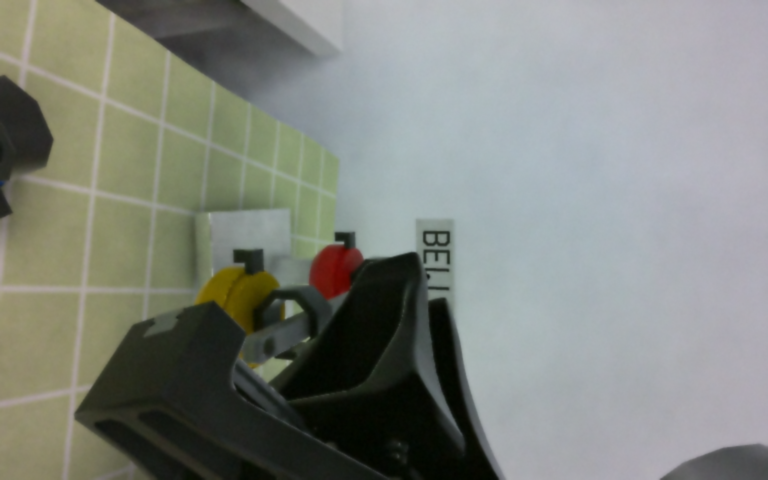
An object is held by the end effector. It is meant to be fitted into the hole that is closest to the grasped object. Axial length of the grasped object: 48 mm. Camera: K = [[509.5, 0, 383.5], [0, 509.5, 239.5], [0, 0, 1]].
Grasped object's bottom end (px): [297, 354]
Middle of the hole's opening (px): [269, 346]
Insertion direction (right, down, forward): [-0.94, -0.01, 0.34]
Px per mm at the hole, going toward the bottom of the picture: 2.9
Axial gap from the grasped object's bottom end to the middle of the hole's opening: 10.0 mm
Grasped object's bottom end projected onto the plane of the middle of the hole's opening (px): [273, 351]
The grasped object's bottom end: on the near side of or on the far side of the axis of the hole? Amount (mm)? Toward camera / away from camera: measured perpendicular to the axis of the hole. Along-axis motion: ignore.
Far side, 3.2 mm
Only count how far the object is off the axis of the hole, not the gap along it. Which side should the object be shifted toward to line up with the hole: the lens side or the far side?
the lens side
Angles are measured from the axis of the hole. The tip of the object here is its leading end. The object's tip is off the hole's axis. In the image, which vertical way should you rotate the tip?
Up
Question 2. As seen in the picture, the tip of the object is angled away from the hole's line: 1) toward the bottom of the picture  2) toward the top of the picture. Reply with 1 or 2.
1
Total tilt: 28°
